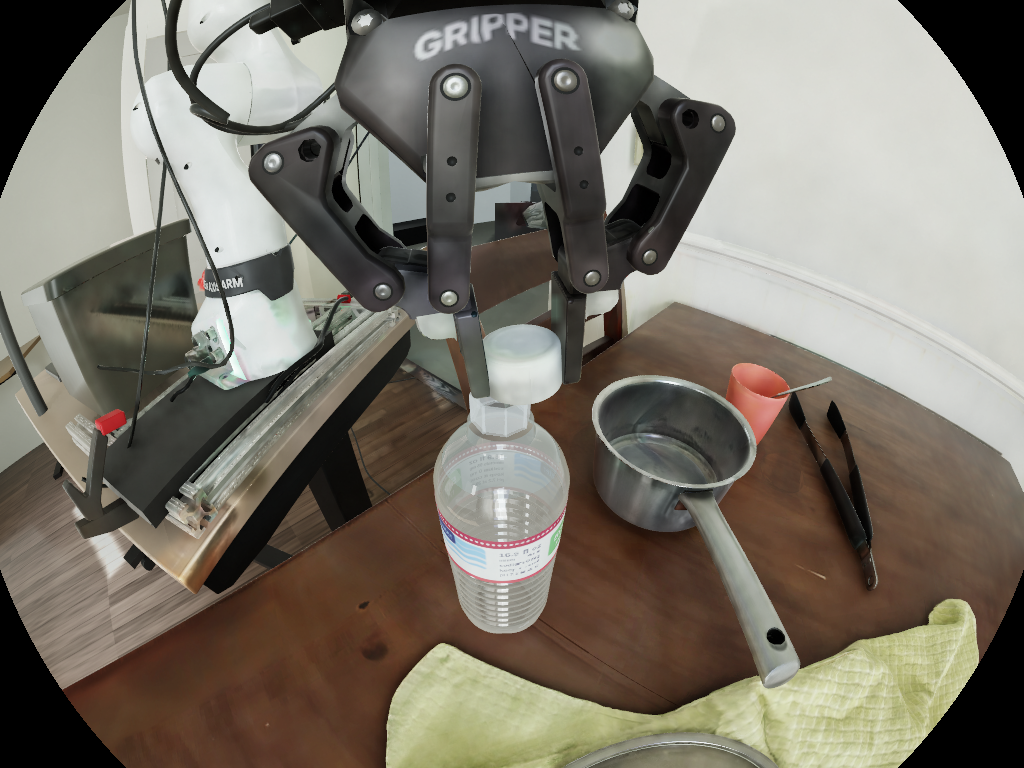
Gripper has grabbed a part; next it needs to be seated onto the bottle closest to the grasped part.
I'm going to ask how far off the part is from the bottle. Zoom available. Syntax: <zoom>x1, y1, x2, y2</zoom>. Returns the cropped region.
<zoom>430, 280, 630, 480</zoom>
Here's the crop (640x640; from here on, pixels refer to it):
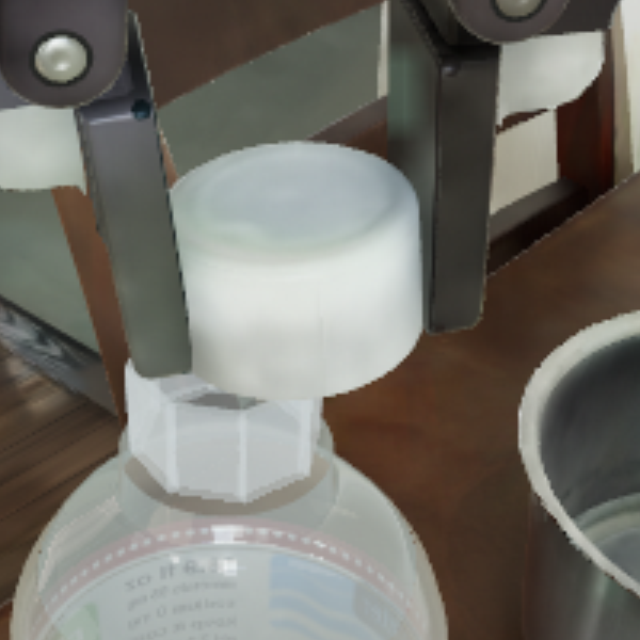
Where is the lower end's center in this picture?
[296, 321]
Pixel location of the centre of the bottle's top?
[226, 357]
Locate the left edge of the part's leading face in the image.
[170, 329]
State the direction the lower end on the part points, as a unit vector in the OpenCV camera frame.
[0.08, 0.80, 0.59]
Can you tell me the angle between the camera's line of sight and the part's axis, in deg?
54 degrees
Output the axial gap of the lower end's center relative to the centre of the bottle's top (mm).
6.4 mm
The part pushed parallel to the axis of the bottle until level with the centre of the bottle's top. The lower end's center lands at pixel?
[294, 365]
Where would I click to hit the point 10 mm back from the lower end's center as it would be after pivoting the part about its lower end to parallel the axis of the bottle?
[298, 247]
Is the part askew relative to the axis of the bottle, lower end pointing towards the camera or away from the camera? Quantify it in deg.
away, 3 degrees
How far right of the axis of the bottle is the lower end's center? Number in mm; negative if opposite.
+8.3
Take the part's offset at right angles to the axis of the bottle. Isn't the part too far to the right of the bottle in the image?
Yes
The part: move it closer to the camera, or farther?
Farther
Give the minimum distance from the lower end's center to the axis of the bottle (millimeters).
8.4 mm
